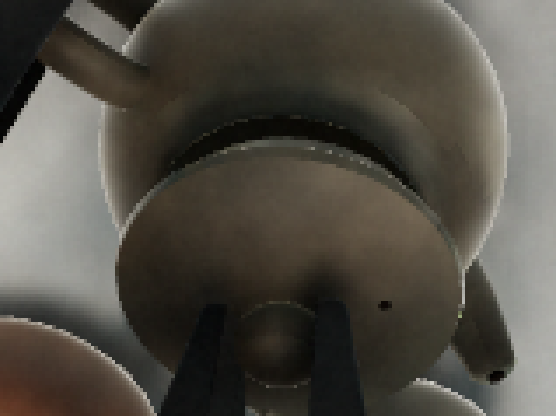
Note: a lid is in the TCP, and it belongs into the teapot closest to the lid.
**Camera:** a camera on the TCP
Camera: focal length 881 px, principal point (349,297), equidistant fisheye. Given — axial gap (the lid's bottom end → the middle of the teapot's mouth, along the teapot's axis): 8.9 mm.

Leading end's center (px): (293,254)
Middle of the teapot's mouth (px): (289,237)
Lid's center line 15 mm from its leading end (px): (283,322)
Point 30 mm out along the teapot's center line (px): (269,369)
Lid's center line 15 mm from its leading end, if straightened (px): (283,320)
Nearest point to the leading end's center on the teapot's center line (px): (284,272)
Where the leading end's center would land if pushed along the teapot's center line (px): (298,219)
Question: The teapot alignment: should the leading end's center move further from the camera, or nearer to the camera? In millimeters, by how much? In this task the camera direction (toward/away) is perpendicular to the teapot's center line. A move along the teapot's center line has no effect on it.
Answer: 3.9 mm further
